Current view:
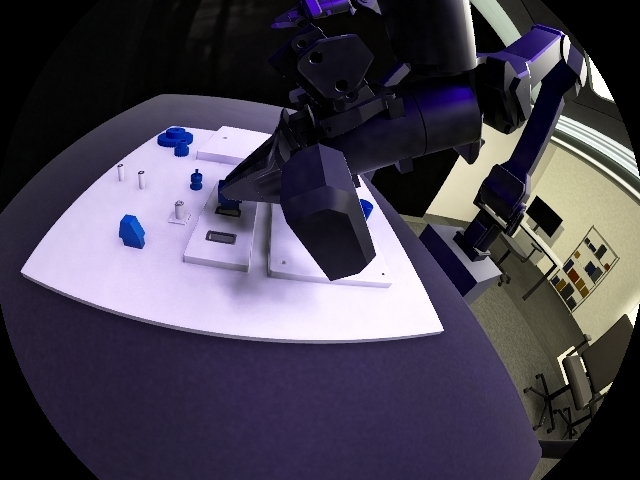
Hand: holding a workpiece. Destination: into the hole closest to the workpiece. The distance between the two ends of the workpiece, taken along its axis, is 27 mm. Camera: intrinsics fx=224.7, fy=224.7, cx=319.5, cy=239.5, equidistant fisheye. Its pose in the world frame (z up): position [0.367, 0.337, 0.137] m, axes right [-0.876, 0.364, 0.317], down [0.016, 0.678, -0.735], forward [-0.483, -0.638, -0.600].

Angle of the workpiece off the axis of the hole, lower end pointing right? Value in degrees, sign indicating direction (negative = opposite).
4.7

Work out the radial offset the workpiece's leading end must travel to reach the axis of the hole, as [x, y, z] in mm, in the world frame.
[1.8, 1.9, 0.0]

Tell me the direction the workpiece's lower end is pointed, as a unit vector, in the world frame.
[-0.10, -0.14, -0.99]

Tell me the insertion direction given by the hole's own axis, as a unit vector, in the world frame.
[0.00, 0.00, -1.00]

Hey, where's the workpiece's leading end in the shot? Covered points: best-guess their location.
(230,207)

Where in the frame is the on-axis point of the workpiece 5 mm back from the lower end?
(230,203)

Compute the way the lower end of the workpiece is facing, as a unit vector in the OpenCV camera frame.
[-0.28, 0.63, 0.73]

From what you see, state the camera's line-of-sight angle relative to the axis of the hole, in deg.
54.7 deg

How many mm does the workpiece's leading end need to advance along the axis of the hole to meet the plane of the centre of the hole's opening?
2.5 mm

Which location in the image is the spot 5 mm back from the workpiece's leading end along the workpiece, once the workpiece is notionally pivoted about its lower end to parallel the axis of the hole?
(230,202)

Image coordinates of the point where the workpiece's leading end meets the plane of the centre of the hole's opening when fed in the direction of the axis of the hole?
(230,209)

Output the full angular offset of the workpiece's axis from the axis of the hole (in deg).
9.8 deg
